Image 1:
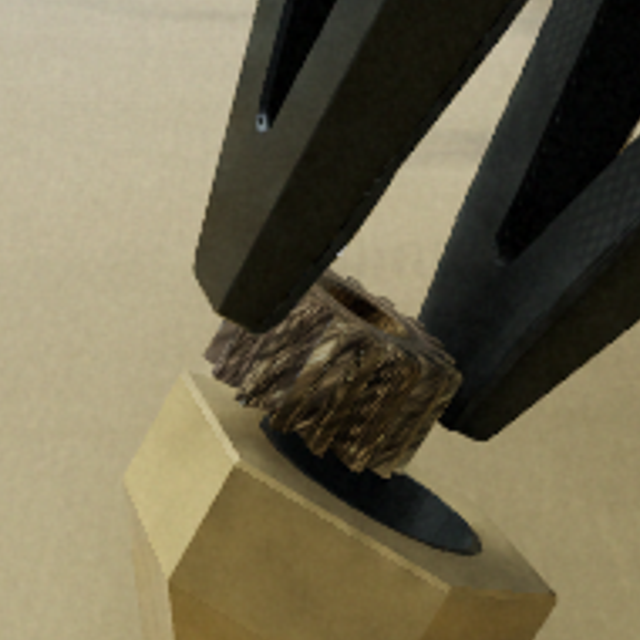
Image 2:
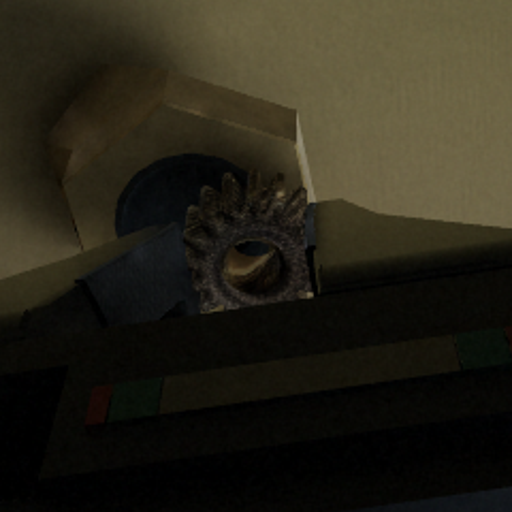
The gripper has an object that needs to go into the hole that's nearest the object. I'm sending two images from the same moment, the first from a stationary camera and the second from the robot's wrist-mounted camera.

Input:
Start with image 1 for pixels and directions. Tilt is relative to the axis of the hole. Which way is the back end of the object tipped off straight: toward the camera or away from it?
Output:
The back end is tipped toward the camera.

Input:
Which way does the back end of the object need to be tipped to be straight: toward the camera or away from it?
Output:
The back end needs to be tipped away from the camera.

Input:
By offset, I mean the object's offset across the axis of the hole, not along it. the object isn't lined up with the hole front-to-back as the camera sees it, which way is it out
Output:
forward, toward the camera

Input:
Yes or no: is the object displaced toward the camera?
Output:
Yes

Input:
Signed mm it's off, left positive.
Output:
9 mm

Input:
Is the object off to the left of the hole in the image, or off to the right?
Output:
It's off to the left.
